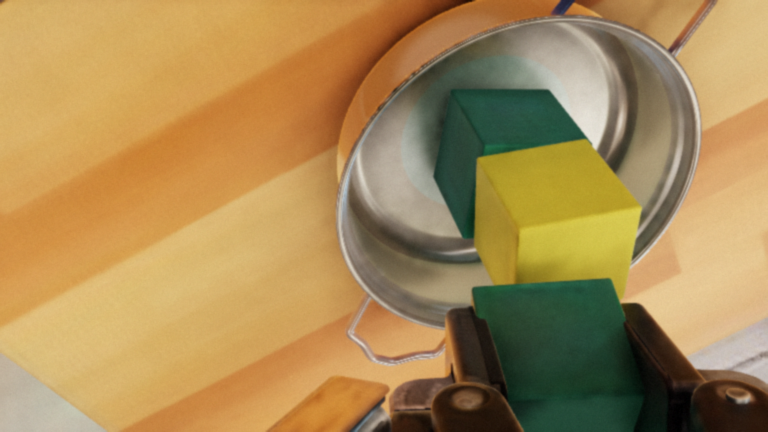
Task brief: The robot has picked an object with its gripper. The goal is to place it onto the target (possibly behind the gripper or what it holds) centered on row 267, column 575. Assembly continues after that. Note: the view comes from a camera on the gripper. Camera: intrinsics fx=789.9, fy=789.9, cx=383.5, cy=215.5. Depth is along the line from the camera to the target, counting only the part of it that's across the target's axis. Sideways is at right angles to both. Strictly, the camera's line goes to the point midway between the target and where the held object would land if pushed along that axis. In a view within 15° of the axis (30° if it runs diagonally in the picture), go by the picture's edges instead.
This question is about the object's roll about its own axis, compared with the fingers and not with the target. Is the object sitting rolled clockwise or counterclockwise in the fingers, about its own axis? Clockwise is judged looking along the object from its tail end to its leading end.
counterclockwise

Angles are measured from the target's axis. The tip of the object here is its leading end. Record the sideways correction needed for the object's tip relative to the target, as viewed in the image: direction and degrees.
Left, 11°

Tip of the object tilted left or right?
Right

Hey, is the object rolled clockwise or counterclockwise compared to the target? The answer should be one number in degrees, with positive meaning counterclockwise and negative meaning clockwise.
0
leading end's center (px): (536, 327)
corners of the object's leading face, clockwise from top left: (470, 285), (611, 276), (594, 365), (468, 373)
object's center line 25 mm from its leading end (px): (559, 425)
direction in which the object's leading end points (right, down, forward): [-0.04, -0.65, 0.76]
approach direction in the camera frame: [-0.22, -0.60, 0.77]

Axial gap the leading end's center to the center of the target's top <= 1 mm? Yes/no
no
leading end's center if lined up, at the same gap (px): (598, 304)
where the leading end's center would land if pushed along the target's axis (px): (516, 289)
